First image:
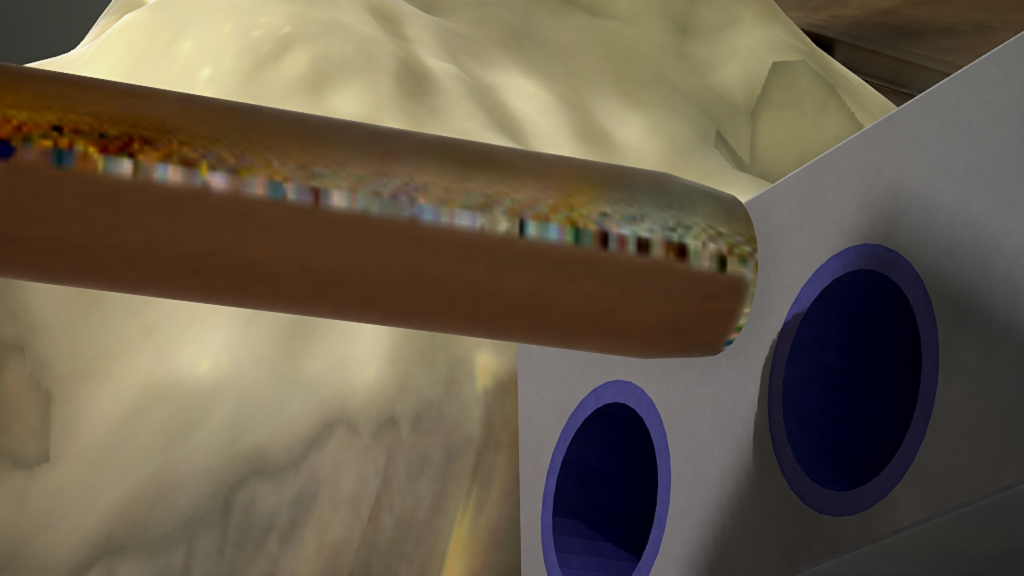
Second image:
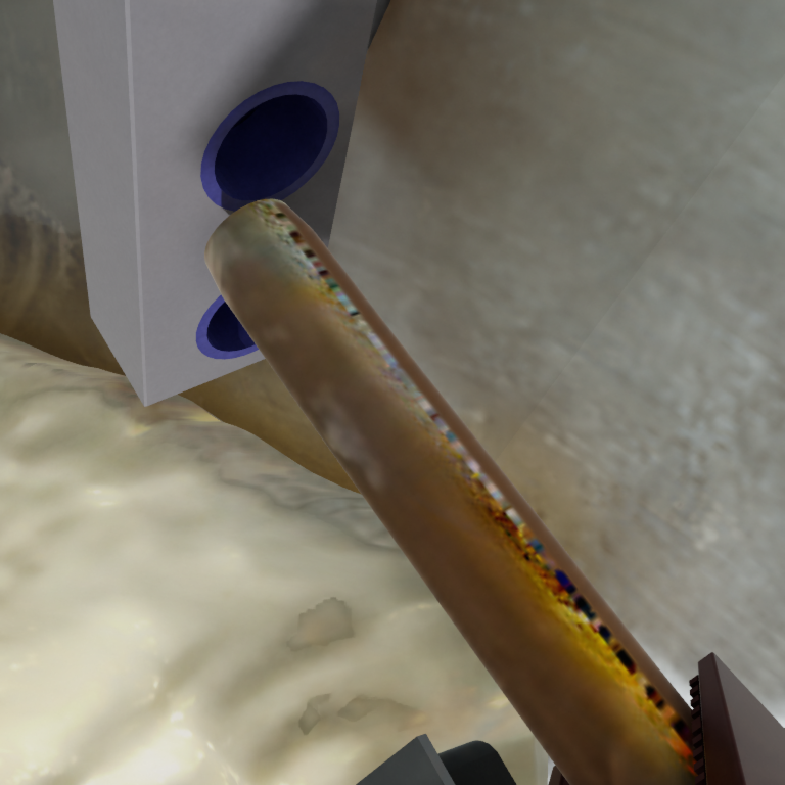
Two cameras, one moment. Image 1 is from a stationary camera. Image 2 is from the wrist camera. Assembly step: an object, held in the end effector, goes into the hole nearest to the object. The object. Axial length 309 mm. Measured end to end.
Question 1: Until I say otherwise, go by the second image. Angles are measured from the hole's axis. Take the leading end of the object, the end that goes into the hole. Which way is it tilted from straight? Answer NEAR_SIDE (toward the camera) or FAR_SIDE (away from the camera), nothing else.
NEAR_SIDE
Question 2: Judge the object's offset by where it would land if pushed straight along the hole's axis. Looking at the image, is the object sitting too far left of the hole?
Yes
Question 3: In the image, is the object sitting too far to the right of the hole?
No
